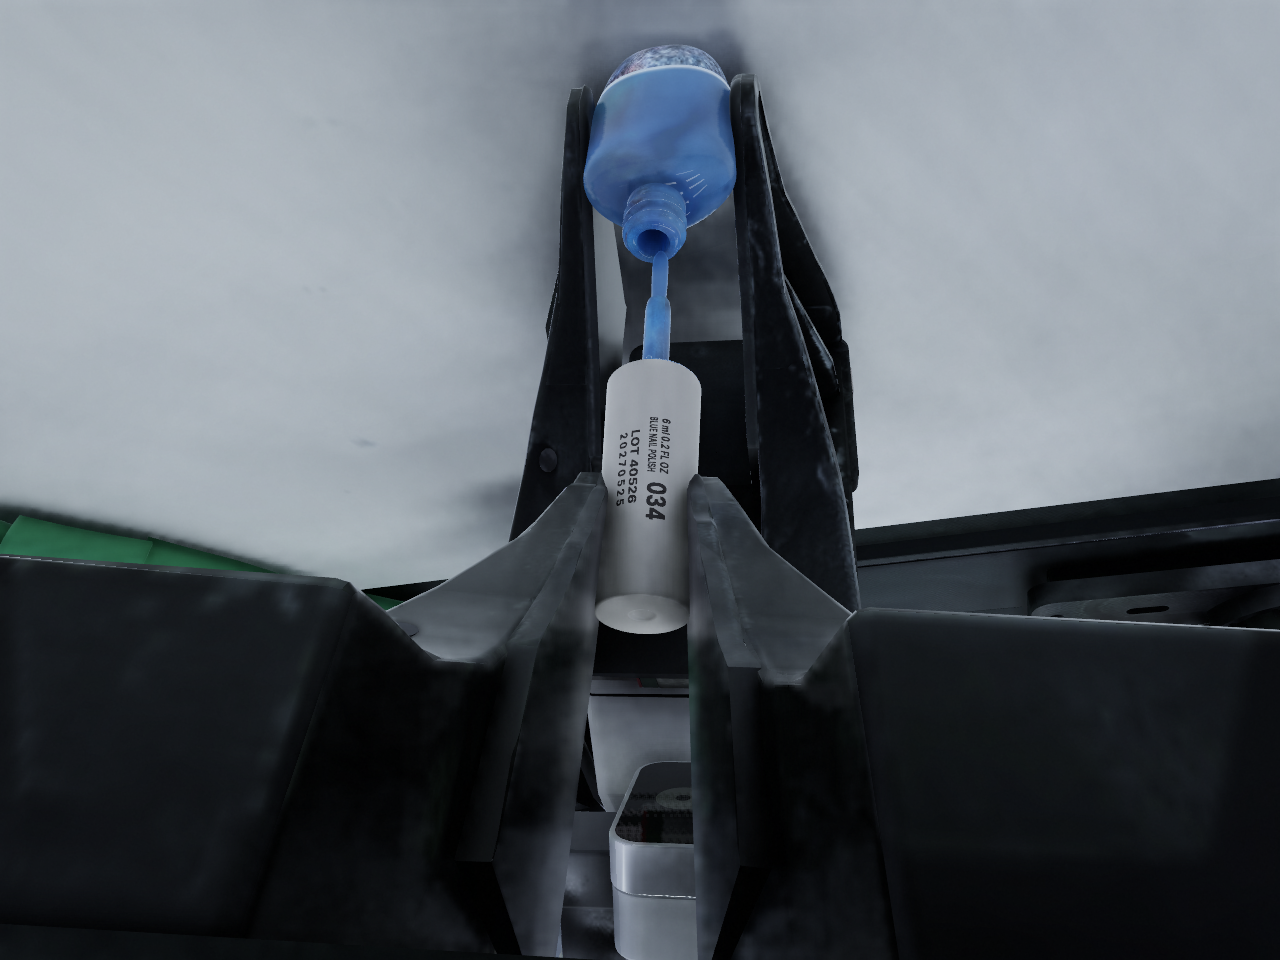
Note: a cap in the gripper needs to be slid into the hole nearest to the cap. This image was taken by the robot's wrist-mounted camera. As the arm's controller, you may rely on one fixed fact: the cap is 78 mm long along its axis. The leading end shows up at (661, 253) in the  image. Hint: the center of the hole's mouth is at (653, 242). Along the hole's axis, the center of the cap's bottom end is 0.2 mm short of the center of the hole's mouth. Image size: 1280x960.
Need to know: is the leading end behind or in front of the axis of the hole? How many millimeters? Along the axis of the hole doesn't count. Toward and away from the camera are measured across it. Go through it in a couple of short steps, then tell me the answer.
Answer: Leading end at (661, 253), hole at (653, 242)
Gap along the axis ≈ 0.2 mm
Pushed straight in, it lands at (661, 252)
Its miss has a component of 9.3 px away from the viewer
Scale that way ≈ 3.94 px/mm
Offset = 9.3 / 3.94 = 2.4 mm
=> Behind, 2.4 mm

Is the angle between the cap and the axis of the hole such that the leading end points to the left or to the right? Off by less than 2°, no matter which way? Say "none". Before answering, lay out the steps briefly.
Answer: Leading end at (661, 253)
50 mm back along its center line: (650, 462)
If it were straight, that would be at (647, 459)
The difference has a component of 3.1 px to the right
At about 6.0 px/mm, that's 3.1 / 6.0 = 0.5 mm
Its rear end leans asin(0.5 / 50) = 1° that way, so its leading end points to the left
=> none

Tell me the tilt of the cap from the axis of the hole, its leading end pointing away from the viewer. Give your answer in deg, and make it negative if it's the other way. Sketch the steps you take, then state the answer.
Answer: If it were straight, the cap would be seen about 42° from end-on
It's seen about 43° from end-on
Its rear end leans 43 - 42 = 1° away from the viewer, so its leading end points toward the viewer
=> -1

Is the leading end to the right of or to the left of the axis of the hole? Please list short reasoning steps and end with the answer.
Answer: Leading end at (661, 253), hole at (653, 242)
Gap along the axis ≈ 0.2 mm
Pushed straight in, it lands at (661, 252)
Its miss has a component of 8.7 px to the right
Scale that way ≈ 5.08 px/mm
Offset = 8.7 / 5.08 = 1.7 mm
=> Right
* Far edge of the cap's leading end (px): (660, 258)
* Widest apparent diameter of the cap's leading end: 14 px
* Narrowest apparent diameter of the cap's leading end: 10 px
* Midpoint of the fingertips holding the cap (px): (649, 468)
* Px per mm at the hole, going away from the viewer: 4.0
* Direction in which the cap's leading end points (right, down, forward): [0.05, -0.84, 0.54]
